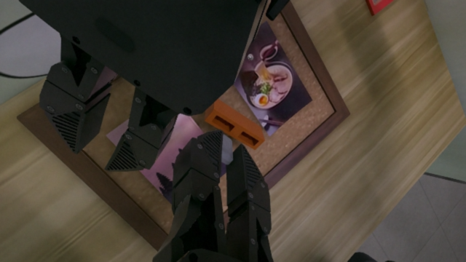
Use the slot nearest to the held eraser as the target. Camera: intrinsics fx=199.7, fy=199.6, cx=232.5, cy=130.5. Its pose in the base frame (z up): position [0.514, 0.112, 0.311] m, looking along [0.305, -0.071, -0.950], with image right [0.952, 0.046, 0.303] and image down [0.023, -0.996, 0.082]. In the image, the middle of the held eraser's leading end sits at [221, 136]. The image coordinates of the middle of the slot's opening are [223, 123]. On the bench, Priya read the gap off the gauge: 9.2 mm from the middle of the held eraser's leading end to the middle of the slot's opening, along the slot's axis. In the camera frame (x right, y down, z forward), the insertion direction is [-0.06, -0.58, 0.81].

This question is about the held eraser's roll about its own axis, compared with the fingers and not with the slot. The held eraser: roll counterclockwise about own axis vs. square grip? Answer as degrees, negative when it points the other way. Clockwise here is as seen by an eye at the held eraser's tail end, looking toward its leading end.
-1
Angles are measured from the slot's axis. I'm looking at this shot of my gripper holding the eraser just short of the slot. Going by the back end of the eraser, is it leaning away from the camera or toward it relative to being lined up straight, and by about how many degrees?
Toward the camera, 7°
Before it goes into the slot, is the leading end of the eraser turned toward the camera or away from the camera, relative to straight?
away
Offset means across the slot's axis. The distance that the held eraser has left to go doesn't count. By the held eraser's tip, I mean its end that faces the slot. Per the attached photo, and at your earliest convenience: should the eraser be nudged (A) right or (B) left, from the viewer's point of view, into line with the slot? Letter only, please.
A
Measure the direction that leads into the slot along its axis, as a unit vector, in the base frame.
[0.18, 0.52, -0.84]
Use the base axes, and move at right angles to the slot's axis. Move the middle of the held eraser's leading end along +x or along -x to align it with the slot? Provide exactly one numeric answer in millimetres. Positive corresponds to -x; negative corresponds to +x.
-0.1
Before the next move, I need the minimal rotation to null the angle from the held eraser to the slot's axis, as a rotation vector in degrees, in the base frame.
[6, 0, 1]
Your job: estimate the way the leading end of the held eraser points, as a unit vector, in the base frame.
[0.19, 0.42, -0.89]
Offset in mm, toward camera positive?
-12.1 mm
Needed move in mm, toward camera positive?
12.1 mm
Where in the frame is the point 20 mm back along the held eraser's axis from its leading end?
[221, 145]
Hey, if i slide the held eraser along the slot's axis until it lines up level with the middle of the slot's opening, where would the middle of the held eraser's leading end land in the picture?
[221, 132]
